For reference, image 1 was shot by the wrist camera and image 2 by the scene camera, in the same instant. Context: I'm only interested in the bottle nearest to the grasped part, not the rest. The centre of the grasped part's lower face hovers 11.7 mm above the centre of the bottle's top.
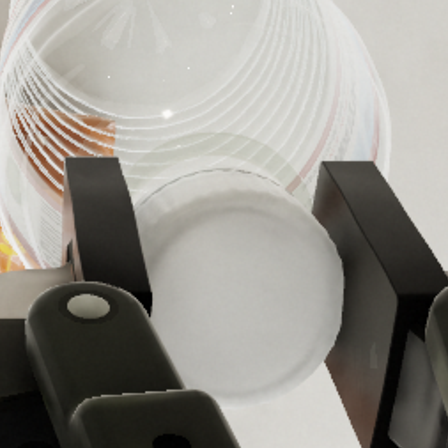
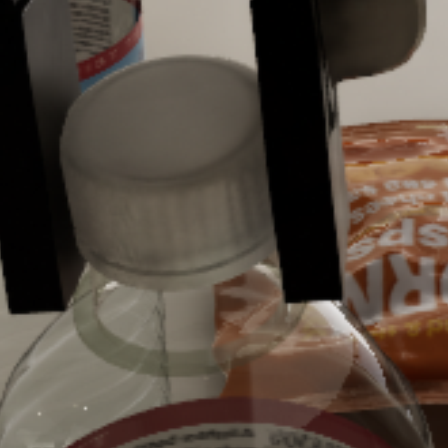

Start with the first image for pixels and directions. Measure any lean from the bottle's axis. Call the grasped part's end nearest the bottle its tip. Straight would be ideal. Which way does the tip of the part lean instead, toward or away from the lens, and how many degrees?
Away from the lens, 7°

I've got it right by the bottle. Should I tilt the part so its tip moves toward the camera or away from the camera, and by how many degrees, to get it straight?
Tip toward the camera, 7°

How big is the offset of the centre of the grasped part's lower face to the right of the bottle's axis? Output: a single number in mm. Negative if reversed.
-0.4

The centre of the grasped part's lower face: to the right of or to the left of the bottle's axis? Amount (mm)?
left, 0.4 mm
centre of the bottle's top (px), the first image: (209, 240)
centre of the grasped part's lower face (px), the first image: (215, 274)
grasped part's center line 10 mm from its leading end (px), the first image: (228, 295)
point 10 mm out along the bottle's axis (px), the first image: (217, 268)
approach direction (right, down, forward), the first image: [-0.01, -0.48, 0.88]
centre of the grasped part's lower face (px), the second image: (186, 209)
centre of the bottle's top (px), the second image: (189, 290)
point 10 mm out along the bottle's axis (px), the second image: (184, 221)
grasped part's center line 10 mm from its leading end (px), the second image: (175, 145)
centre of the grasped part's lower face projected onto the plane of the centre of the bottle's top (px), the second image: (192, 290)
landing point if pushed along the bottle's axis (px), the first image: (206, 240)
